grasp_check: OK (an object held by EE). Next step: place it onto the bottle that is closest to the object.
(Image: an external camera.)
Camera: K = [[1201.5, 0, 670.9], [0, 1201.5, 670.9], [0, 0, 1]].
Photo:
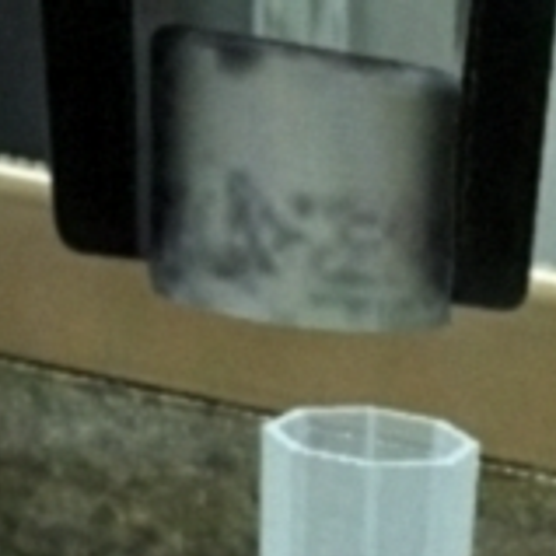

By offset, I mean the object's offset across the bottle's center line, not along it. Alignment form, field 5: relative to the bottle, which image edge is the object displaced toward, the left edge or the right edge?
Left edge

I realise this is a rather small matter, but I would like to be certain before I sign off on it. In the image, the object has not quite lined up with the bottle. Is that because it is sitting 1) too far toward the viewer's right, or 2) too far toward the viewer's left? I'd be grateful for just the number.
2

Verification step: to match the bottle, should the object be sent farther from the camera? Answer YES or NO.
YES

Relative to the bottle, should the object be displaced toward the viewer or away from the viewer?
Away from the viewer

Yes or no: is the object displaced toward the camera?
Yes
